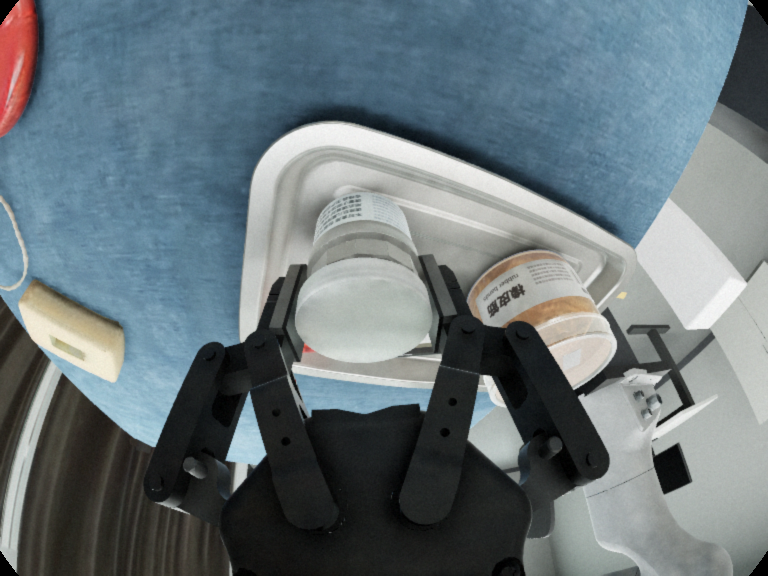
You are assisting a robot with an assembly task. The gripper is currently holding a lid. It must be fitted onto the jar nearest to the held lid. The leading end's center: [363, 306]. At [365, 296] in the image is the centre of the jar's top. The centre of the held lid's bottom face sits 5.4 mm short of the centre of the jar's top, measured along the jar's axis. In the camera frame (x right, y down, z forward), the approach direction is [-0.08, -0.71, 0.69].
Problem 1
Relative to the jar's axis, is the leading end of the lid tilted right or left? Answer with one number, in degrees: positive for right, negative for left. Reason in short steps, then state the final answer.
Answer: Leading end at [363, 306]
10 mm back along its center line: [364, 326]
If it were straight, that would be at [364, 326]
The difference has a component of 0.3 px left
At about 2.64 px/mm, that's 0.3 / 2.64 = 0.1 mm
Its rear end leans asin(0.1 / 10) = 1° that way, so its leading end points right
Answer: 1
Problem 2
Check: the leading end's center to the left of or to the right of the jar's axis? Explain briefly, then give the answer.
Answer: Leading end at [363, 306], jar at [365, 296]
Gap along the axis ≈ 5.4 mm
Pushed straight on, it lands at [362, 297]
Its miss has a component of 2.4 px left
Scale that way ≈ 2.44 px/mm
Offset = 2.4 / 2.44 = 1.0 mm
Answer: left
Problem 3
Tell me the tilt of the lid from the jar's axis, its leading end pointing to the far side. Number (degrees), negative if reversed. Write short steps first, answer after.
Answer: Leading end at [363, 306]
10 mm back along its center line: [364, 326]
If it were straight, that would be at [364, 326]
The difference has a component of 0.1 px to the far side
At about 1.6 px/mm, that's 0.1 / 1.6 = 0.1 mm
Its rear end leans asin(0.1 / 10) = 1° that way, so its leading end points to the near side
Answer: -1
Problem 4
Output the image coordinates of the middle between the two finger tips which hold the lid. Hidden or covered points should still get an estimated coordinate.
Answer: [362, 278]
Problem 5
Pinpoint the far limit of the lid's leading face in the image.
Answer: [365, 343]
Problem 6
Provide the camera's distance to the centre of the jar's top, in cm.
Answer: 13.2 cm
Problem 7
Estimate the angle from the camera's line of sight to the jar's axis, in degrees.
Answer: 47
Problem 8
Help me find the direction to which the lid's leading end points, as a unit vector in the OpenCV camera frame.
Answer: [-0.07, -0.72, 0.69]
